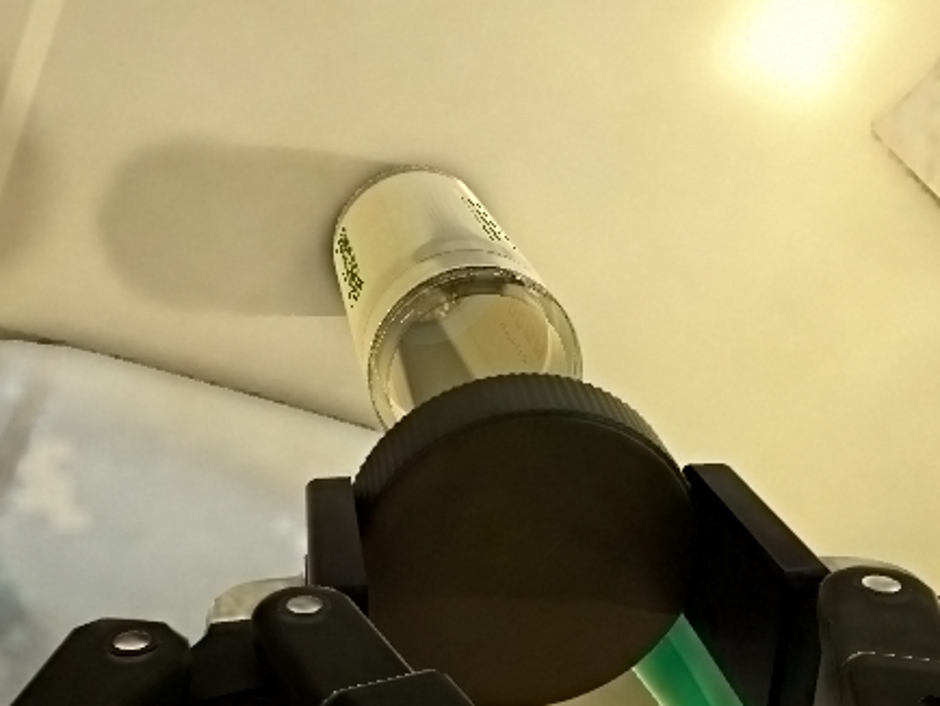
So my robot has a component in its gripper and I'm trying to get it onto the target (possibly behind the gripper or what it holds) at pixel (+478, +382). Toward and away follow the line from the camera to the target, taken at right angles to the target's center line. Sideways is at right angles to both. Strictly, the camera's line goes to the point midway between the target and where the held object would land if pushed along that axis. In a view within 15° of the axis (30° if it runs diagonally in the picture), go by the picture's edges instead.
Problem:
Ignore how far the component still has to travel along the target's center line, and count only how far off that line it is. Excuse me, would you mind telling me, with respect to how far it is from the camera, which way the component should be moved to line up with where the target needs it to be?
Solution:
Farther from the camera

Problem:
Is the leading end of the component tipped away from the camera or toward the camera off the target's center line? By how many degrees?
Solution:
0°

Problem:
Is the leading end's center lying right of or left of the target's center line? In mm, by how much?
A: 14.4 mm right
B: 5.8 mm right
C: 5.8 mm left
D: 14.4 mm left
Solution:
C

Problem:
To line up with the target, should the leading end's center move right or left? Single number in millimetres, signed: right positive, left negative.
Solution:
5.8

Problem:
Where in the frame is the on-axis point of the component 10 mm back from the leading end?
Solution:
(523, 561)

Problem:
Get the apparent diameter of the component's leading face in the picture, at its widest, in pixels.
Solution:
340

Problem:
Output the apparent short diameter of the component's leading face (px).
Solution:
284

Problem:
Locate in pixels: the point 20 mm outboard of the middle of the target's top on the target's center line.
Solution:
(498, 421)

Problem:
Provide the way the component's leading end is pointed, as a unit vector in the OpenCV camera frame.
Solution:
[-0.05, -0.47, 0.88]

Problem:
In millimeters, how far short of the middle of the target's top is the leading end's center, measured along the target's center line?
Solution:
72.9 mm

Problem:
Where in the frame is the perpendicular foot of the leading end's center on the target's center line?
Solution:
(567, 562)

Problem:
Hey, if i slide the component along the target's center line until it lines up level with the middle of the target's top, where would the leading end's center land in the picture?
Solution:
(434, 353)
